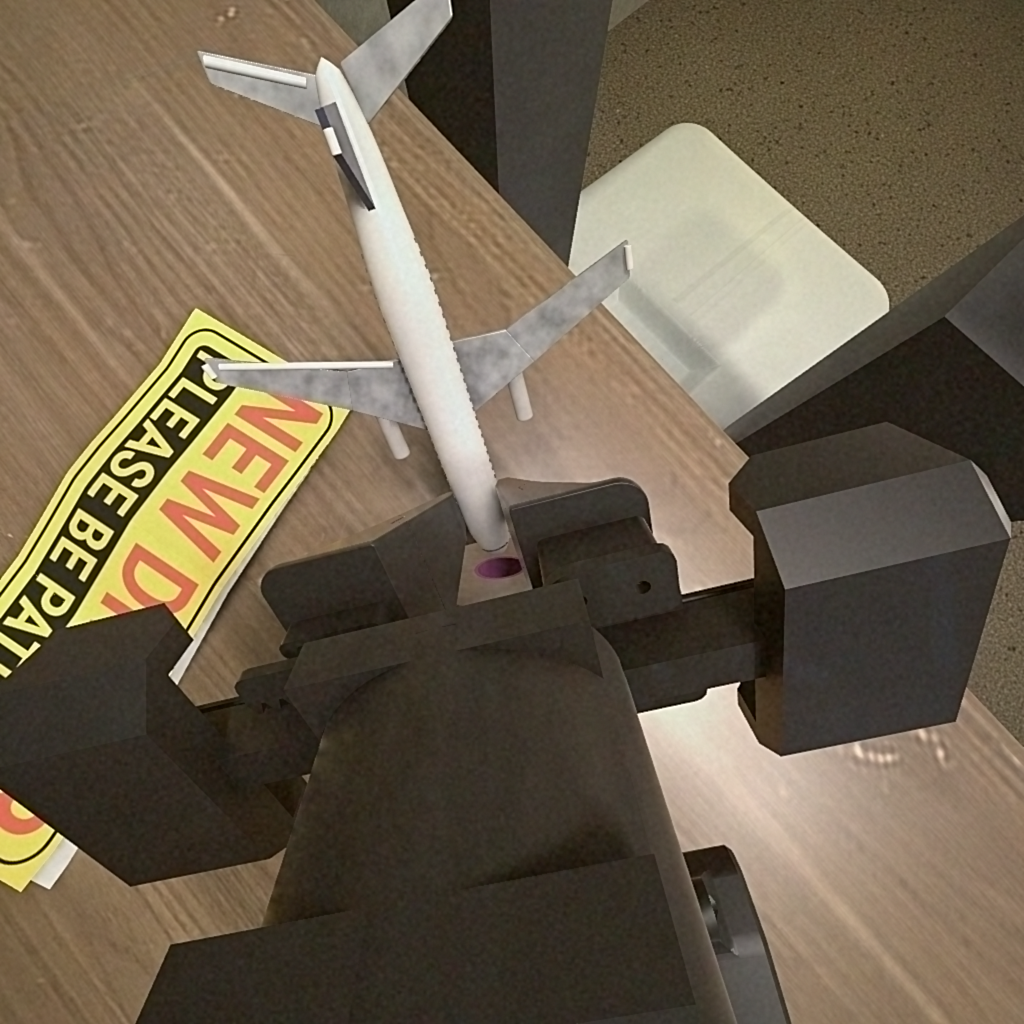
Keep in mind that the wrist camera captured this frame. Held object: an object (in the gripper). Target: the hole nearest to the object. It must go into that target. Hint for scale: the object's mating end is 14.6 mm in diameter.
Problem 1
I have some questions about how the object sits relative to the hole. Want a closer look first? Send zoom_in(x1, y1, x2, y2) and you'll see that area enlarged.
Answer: zoom_in(430, 450, 600, 620)
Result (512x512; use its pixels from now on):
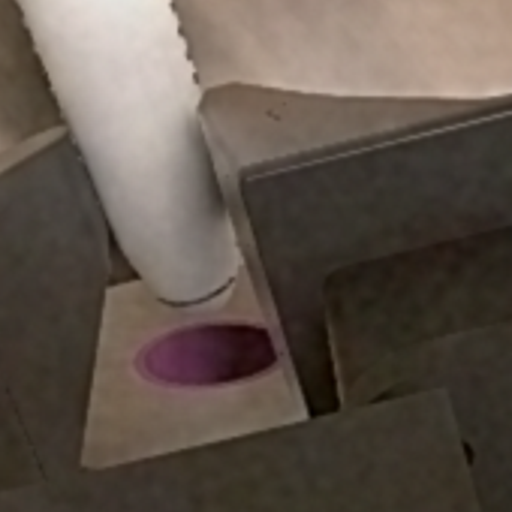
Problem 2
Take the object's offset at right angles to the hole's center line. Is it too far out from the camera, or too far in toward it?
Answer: Too far out from the camera, 4.5 mm.
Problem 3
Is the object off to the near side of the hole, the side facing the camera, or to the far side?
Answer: far
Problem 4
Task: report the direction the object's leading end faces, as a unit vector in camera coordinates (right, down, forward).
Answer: [0.25, 0.77, 0.58]
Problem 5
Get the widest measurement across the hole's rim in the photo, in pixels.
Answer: 141 px
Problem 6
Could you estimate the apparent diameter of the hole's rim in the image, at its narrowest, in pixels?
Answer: 59 px
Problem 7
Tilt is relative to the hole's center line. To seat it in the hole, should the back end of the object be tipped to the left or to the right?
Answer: right
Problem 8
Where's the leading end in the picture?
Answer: [207, 309]
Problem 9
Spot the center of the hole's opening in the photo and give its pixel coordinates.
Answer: [214, 353]
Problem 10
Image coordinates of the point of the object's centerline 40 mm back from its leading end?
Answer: [110, 49]
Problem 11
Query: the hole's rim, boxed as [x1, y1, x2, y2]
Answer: [144, 324, 284, 384]
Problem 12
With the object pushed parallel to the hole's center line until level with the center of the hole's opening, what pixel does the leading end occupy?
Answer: [210, 339]
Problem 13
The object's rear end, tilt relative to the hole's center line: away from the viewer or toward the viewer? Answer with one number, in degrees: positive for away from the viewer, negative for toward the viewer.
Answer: -17.6
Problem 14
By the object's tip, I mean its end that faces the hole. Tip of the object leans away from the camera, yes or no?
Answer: Yes
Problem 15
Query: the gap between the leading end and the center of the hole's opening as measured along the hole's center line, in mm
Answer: 4.1 mm
